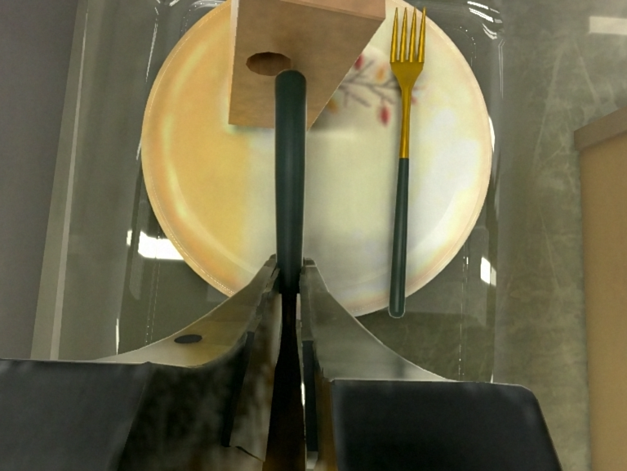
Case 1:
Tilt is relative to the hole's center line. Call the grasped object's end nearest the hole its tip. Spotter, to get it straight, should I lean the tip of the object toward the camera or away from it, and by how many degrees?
Toward the camera, 3°

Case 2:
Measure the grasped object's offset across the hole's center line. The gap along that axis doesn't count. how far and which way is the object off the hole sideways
8.6 mm right

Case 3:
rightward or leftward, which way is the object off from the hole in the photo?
rightward

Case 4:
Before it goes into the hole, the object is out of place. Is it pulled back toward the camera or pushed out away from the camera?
Pushed out
